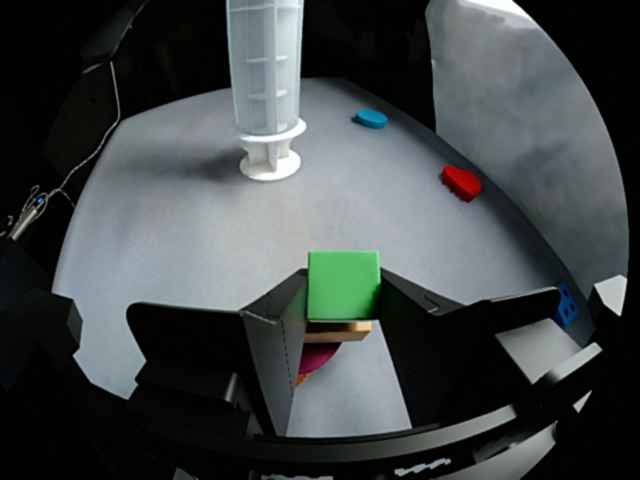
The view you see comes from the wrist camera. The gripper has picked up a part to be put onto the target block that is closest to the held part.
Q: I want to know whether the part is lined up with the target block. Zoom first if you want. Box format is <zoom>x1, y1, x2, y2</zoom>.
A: <zoom>140, 120, 440, 420</zoom>
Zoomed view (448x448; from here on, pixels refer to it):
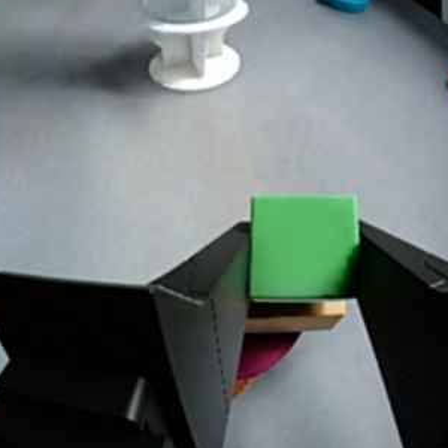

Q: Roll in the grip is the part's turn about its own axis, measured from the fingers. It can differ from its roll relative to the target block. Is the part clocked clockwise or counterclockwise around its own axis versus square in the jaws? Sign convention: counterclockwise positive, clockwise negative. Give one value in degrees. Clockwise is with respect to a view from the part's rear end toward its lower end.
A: -2

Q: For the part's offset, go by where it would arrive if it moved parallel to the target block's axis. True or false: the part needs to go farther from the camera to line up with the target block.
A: False

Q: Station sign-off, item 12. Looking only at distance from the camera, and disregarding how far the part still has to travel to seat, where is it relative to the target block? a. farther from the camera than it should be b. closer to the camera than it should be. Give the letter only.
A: a

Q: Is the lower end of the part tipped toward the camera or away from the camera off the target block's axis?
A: Away

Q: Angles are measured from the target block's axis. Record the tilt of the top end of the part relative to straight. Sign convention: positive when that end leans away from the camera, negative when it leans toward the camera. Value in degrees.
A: -18°

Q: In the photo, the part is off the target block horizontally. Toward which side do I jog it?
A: The left side

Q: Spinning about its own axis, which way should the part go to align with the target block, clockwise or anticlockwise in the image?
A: It should go anticlockwise.

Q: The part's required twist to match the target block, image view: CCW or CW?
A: CCW

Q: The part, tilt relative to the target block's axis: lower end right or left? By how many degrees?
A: Right, 1°
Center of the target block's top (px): [261, 287]
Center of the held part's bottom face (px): [298, 260]
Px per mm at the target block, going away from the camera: 2.7
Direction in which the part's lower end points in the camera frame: [0.02, 0.36, 0.93]
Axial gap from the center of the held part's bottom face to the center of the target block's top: 9.0 mm
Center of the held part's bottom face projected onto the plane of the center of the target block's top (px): [295, 270]
